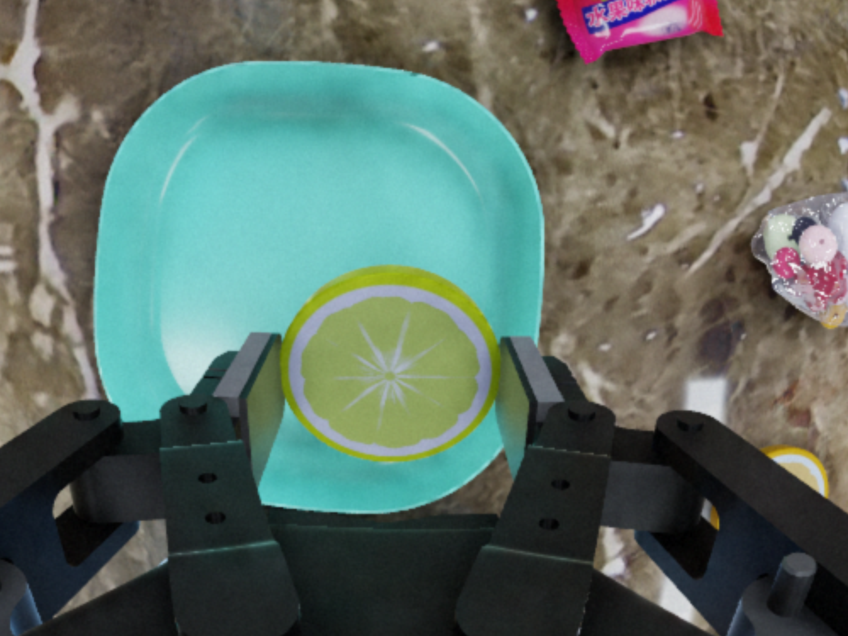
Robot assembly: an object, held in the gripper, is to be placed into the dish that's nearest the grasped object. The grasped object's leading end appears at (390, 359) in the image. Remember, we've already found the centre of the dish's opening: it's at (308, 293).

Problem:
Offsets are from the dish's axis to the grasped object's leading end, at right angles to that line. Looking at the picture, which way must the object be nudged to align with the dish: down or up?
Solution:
Up

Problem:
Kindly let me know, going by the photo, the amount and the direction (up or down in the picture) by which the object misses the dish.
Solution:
Down, 13 mm

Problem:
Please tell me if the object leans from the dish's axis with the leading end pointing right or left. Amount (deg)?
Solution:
1° right

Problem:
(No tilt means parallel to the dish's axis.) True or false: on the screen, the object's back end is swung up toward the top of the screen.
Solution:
False

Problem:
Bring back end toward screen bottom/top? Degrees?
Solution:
Toward screen top, 19°

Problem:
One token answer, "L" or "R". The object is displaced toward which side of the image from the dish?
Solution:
R

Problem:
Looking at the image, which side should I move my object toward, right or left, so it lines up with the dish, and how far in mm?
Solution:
Left, 23 mm

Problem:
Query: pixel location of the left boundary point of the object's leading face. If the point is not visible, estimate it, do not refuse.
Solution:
(287, 357)

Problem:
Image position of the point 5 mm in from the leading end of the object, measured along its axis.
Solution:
(390, 369)

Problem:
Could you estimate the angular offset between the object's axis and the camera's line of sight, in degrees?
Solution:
30

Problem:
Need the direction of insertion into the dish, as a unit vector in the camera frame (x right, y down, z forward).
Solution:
[0.00, 0.06, 1.00]

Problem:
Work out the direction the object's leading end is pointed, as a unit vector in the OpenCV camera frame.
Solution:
[0.01, -0.27, 0.96]

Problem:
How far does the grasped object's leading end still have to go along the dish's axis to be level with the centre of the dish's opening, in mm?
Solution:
Can't tell exactly from nearly end-on: about 11 to 31 mm. A side view would help.

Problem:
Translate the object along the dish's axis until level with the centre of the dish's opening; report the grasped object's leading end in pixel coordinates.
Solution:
(391, 340)

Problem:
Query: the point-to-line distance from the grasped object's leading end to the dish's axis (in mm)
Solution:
27
